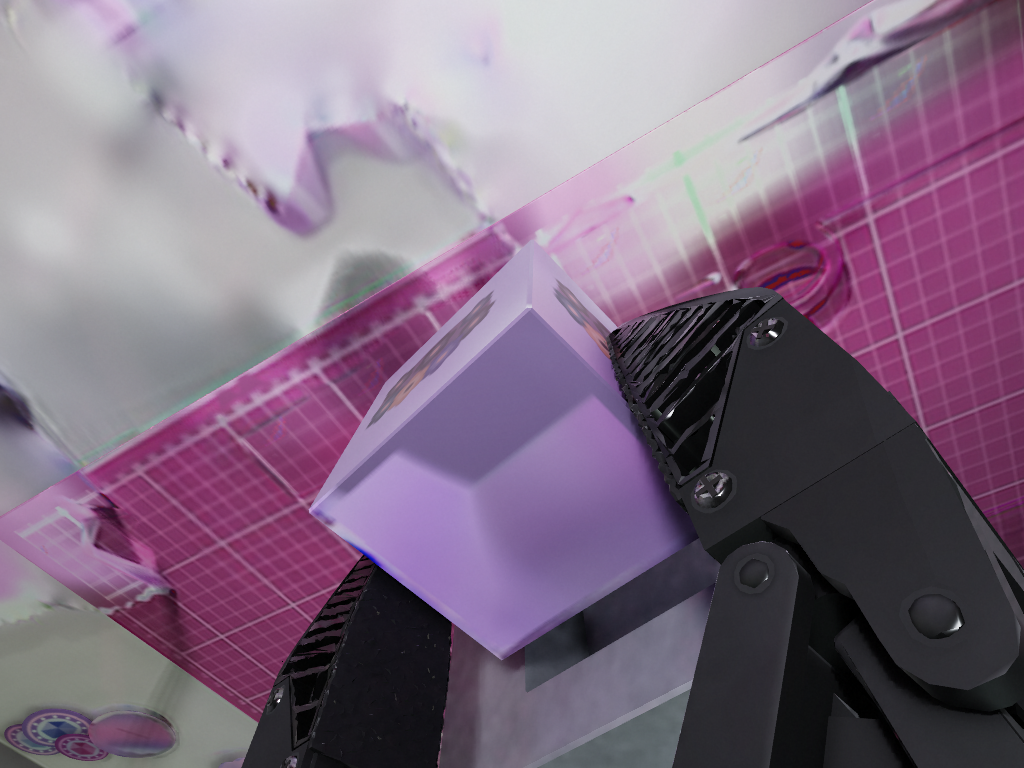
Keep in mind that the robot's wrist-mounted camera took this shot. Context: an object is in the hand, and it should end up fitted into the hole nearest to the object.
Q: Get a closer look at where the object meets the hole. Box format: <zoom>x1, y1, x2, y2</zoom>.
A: <zoom>360, 228, 900, 768</zoom>
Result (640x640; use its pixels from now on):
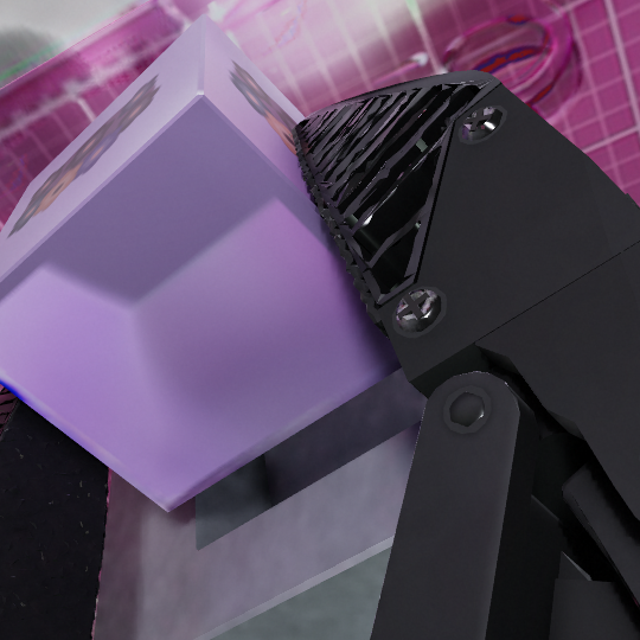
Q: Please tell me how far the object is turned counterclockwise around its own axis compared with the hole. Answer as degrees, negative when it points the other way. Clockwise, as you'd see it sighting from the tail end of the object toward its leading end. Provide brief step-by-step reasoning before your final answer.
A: Across its leading end, its midline runs from (178, 402) to (399, 244)
Matched to the hole, that would run from (178, 400) to (400, 245)
So it's rolled about 1° counterclockwise
Final answer: 1
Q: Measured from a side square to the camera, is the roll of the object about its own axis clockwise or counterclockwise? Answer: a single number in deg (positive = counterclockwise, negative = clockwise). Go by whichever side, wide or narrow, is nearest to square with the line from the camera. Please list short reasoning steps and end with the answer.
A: Across its leading end, its midline runs from (178, 402) to (399, 244)
Square to the camera, that would run from (184, 439) to (374, 221)
So it's rolled about 24° clockwise
Final answer: -24
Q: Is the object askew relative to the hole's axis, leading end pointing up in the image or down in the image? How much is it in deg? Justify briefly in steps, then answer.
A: Leading end at (280, 328)
50 mm back along its center line: (124, 188)
If it were straight, that would be at (122, 196)
The difference has a component of 7.9 px up in the image
At about 4.81 px/mm, that's 7.9 / 4.81 = 1.6 mm
Its tail end leans asin(1.6 / 50) = 2° that way, so its leading end points down in the image
Final answer: down, 2 degrees
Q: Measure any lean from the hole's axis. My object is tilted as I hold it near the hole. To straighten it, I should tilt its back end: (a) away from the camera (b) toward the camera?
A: b
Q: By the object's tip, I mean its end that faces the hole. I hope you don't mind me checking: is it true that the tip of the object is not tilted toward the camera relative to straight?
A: No
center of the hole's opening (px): (302, 343)
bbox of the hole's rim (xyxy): [191, 179, 501, 551]
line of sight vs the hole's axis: 53 degrees
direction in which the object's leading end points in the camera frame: [0.70, 0.66, 0.28]
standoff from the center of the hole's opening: 7.1 mm
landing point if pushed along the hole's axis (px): (300, 345)
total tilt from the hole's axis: 4 degrees
